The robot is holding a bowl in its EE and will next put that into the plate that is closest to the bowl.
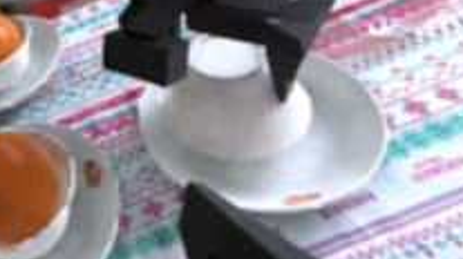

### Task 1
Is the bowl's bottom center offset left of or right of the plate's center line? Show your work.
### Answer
Bottom at (231, 104), plate at (246, 110)
Gap along the axis ≈ 3.6 mm
Pushed straight in, it lands at (232, 107)
Its miss has a component of 14.1 px left
Scale that way ≈ 1.34 px/mm
Offset = 14.1 / 1.34 = 10.5 mm
So: left
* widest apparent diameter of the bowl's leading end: 149 px
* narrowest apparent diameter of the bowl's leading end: 99 px
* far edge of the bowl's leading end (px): (226, 60)
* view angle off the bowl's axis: 43°
